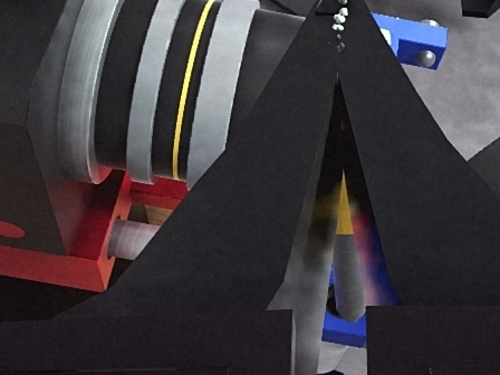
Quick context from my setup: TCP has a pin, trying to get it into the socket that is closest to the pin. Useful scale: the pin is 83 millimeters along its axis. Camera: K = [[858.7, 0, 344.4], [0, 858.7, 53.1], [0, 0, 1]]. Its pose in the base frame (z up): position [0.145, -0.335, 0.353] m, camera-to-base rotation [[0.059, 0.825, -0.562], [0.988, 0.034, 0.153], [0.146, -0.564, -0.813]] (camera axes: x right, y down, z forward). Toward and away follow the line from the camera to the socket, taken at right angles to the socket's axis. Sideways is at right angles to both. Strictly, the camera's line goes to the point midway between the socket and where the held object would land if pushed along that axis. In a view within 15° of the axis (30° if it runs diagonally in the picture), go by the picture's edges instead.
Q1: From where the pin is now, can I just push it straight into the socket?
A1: No. Tilt the pin's back end 12° right, pivoting on its leading end. Move the pin 4 mm left and 6 mm away from the camera. Then push it straight in.
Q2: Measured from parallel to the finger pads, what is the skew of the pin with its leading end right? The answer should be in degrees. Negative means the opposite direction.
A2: 0
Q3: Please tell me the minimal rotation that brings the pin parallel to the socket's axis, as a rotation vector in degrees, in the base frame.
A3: [-10, 6, 0]
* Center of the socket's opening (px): [341, 300]
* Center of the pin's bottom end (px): [351, 314]
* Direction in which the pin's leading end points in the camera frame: [0.03, 0.65, 0.76]
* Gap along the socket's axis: 12 mm
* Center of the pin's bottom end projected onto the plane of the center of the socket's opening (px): [344, 330]
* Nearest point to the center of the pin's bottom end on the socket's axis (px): [349, 283]
